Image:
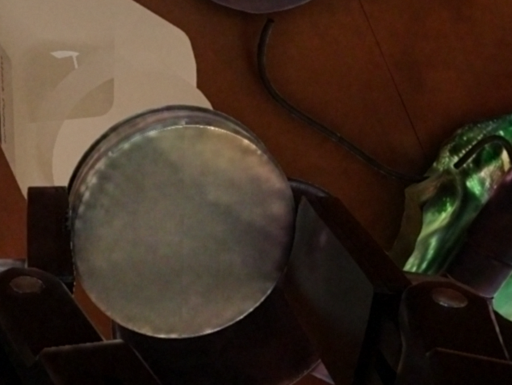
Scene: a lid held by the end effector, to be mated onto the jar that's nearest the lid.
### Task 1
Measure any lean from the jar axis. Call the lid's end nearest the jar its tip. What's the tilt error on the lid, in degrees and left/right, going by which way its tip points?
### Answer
9° right
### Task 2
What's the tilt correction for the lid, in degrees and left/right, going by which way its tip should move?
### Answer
9° left
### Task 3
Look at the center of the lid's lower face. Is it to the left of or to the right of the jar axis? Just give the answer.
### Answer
Right
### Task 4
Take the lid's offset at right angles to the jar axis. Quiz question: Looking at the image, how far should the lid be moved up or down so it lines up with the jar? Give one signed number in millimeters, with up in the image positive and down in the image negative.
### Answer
+5 mm
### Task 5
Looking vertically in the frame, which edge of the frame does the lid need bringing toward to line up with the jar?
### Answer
The top edge
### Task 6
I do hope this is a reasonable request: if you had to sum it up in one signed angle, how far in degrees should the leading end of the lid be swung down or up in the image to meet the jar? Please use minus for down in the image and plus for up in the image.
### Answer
+7°
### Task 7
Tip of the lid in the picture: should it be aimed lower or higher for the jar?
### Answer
higher
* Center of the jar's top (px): [137, 157]
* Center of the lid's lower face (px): [171, 215]
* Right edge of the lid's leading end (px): [284, 213]
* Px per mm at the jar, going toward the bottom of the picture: 4.4
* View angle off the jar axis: 28°
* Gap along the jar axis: 20 mm
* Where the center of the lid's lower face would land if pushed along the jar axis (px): [141, 177]
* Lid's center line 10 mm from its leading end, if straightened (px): [189, 238]
